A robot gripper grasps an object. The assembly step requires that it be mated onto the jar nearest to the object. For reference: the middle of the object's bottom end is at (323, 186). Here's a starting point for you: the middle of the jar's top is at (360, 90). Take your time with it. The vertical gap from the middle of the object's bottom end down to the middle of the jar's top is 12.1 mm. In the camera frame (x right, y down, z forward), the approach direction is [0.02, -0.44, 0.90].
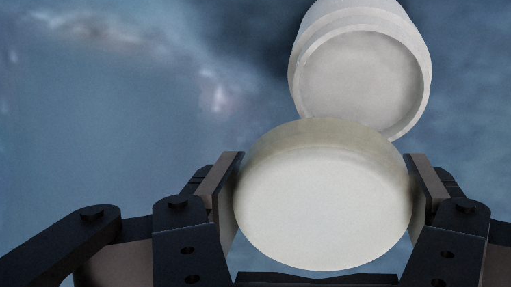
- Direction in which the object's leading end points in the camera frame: [0.01, -0.53, 0.85]
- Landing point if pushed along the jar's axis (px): (324, 165)

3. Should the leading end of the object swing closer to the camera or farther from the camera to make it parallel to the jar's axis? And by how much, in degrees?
Farther, 6°

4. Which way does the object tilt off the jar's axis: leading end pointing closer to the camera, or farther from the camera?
Closer

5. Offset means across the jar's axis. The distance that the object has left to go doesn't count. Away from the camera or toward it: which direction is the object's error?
Away from the camera.

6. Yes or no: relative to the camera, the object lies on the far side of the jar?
Yes
